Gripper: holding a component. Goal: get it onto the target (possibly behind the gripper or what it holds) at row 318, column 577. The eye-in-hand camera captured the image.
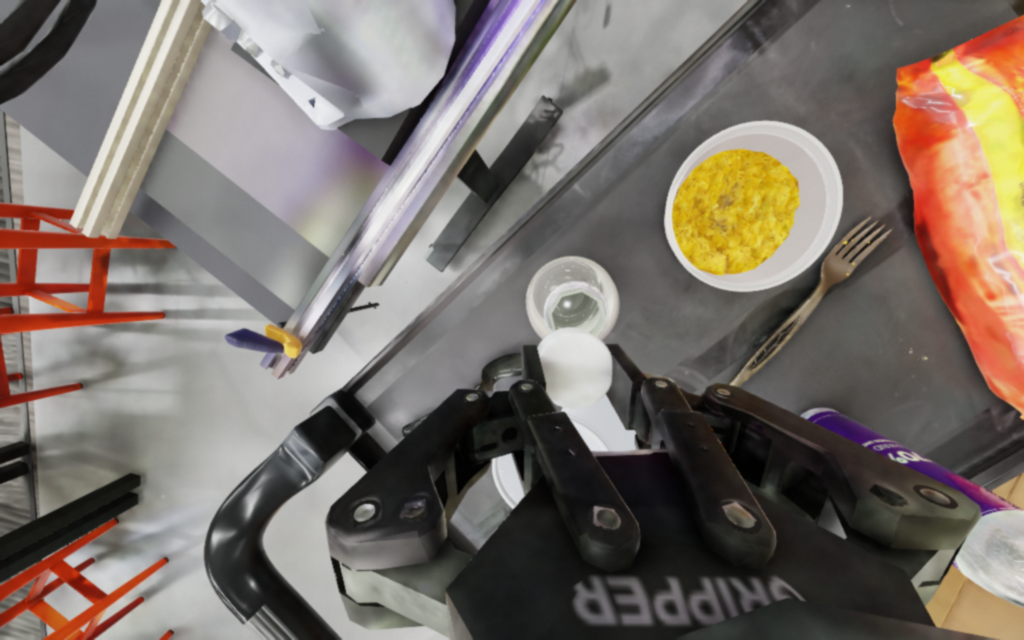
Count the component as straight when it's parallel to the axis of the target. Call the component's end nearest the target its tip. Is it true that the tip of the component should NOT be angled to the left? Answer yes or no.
yes
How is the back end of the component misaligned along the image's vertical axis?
Tilted up
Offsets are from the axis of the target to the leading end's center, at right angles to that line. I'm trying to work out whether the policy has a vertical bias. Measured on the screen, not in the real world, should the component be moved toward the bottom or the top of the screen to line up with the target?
Top
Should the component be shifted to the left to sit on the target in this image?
No
